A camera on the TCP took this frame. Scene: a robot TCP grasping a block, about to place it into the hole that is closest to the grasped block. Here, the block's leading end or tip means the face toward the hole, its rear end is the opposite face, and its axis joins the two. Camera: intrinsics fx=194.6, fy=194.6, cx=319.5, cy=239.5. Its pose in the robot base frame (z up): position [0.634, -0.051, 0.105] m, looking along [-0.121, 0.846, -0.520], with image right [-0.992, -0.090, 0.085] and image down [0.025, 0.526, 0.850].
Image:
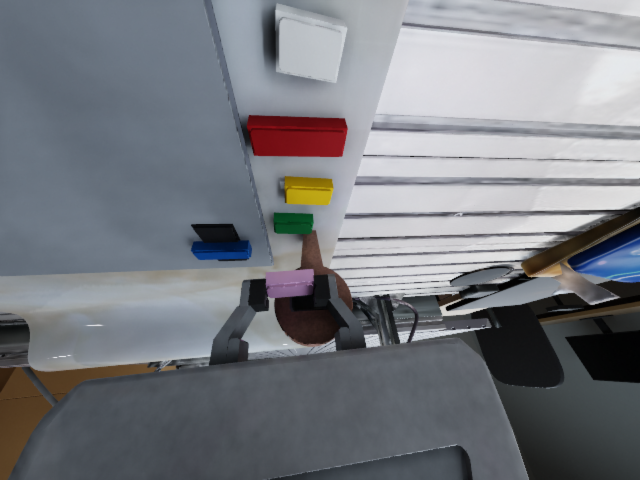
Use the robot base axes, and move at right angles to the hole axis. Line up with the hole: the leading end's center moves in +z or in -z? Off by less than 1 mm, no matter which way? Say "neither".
+z

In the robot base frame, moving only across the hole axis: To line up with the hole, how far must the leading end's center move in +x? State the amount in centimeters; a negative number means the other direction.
-1.68

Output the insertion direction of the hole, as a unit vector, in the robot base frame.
[0.00, 1.00, 0.00]

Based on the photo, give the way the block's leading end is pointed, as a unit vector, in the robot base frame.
[-0.02, 0.98, 0.21]

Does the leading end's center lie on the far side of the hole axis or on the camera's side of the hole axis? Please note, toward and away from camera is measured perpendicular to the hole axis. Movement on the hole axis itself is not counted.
far side

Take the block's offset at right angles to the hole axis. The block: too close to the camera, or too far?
Too far

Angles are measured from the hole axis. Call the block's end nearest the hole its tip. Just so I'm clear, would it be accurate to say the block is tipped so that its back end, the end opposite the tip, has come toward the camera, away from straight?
No

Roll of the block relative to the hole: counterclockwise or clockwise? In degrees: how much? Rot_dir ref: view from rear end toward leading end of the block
counterclockwise, 2 deg
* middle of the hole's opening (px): (314, 300)
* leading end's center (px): (291, 290)
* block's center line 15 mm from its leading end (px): (290, 278)
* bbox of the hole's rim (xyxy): [292, 291, 336, 310]
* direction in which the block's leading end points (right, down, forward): [-0.05, 0.69, 0.72]

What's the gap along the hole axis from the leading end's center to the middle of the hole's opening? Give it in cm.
Can't tell exactly when looking along the axis: probably 0.00 to 1.50 cm. A side view would help.
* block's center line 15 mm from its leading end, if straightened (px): (290, 282)
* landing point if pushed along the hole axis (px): (291, 294)
